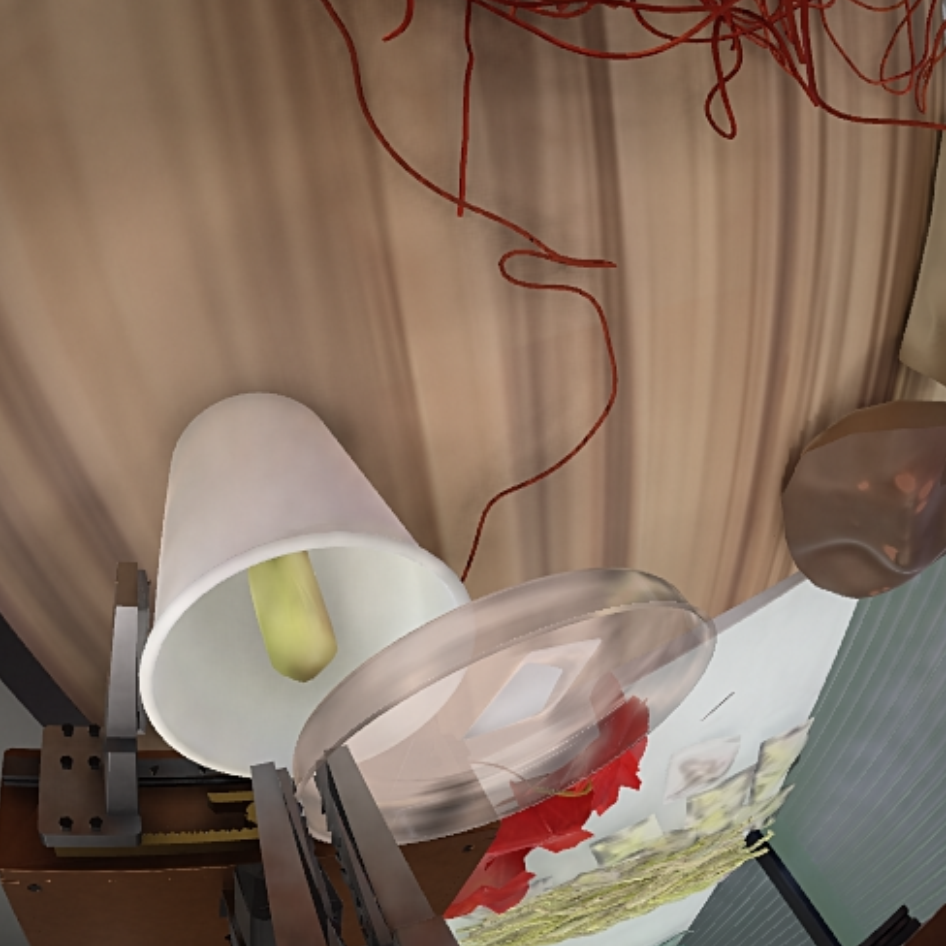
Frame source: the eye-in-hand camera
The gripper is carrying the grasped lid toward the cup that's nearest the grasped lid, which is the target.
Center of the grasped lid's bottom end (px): x=498, y=707
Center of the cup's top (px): x=316, y=681
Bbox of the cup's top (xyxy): [139, 535, 476, 780]
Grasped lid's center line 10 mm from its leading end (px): x=517, y=748
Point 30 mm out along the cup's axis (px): x=358, y=804
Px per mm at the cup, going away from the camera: 3.3
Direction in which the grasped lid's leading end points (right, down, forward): [-0.32, -0.69, 0.65]
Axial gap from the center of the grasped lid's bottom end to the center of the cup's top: 14.1 mm
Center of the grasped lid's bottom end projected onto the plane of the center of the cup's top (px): x=471, y=661
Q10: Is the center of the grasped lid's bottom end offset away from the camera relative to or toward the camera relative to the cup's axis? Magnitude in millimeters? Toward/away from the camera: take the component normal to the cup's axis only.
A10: Away, 15.0 mm
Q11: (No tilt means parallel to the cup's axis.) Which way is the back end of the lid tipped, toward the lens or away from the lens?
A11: Away from the lens
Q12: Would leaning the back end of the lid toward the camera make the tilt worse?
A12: No
